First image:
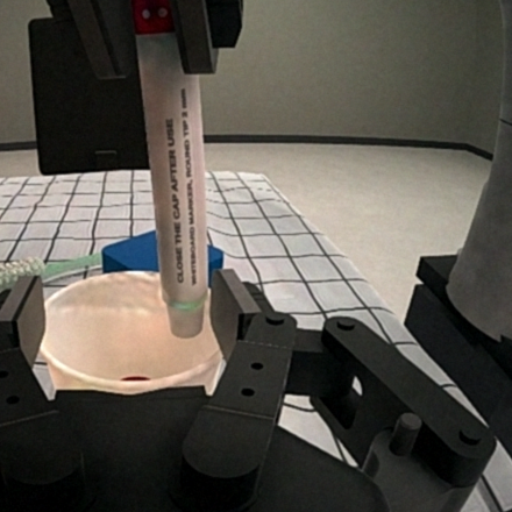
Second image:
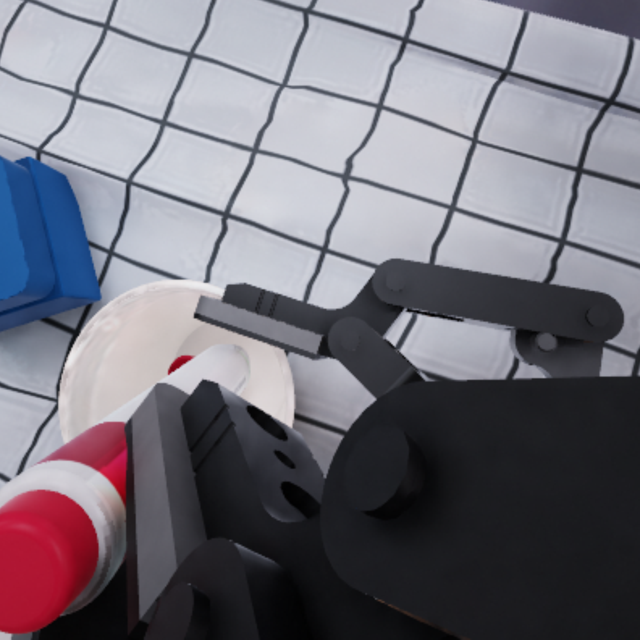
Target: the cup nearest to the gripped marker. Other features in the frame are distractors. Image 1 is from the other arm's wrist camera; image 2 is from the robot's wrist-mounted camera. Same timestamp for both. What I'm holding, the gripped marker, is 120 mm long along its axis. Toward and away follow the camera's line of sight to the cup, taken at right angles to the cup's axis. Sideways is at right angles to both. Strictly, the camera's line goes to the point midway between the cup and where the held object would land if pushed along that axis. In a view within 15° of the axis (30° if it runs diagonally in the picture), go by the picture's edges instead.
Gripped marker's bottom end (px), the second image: x=231, y=362
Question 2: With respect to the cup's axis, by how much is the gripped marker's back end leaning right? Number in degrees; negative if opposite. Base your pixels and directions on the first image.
-4.3
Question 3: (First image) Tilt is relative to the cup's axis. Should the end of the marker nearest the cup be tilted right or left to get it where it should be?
left
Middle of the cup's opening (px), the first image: x=133, y=317
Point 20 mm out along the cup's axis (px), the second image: x=150, y=410
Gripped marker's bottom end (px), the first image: x=186, y=328
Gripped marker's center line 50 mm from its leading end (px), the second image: x=192, y=401
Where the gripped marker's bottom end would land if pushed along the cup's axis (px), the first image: x=185, y=339
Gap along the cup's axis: 4.7 mm
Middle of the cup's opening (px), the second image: x=173, y=400
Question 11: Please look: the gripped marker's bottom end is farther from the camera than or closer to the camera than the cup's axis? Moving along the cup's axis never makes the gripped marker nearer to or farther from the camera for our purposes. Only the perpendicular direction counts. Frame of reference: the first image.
Closer
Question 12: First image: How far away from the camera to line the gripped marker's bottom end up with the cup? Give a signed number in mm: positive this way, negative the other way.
13.0
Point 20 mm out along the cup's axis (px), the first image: x=132, y=270
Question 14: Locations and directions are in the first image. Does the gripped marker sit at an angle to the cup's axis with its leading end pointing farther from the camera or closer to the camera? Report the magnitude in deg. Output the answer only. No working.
Farther, 4.0°
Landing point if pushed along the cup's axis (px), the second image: x=235, y=361
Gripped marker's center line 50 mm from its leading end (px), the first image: x=179, y=190
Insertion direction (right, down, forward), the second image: [0.10, 0.12, 0.99]
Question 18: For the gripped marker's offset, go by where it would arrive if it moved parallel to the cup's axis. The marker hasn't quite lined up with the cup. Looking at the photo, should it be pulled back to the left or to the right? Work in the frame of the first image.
It should be pulled back to the left.
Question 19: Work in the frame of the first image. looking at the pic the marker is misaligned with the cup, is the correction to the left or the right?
to the left
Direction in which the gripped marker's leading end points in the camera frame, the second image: [0.06, 0.03, 1.00]
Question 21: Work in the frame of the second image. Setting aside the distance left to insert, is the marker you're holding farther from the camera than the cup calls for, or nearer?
Nearer
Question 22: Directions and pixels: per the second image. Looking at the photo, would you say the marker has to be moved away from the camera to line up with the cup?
Yes
